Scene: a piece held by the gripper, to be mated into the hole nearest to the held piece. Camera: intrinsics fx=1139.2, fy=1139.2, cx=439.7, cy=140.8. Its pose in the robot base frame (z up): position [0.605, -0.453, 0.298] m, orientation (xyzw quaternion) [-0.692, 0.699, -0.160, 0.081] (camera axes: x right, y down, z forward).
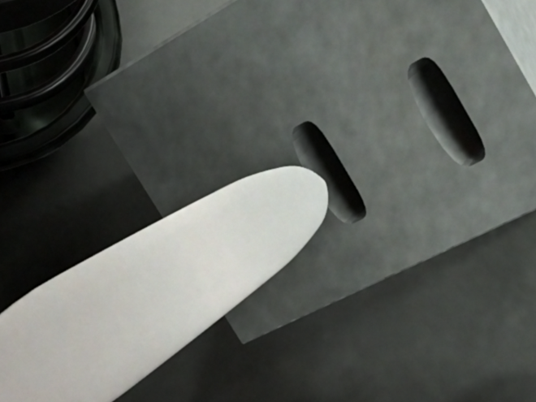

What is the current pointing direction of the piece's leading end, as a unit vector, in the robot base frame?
[0.53, -0.44, -0.73]
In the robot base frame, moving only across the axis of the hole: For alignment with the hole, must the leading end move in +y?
Yes
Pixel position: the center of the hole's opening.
(326, 174)
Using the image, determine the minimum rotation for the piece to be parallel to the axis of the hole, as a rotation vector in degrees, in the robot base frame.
[3, -2, 3]
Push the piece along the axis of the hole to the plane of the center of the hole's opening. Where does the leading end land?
(354, 152)
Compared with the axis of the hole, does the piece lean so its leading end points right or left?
Right
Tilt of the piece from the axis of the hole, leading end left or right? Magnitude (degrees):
4° right
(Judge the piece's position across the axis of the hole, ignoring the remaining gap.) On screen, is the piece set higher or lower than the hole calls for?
higher
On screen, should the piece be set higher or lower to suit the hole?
lower
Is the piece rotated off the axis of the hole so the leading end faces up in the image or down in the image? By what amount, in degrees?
3° down
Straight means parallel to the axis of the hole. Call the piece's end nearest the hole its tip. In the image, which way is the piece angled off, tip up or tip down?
Tip down
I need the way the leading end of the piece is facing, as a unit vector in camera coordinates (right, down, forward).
[0.34, -0.25, 0.91]
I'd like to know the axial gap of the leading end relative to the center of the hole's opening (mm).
16
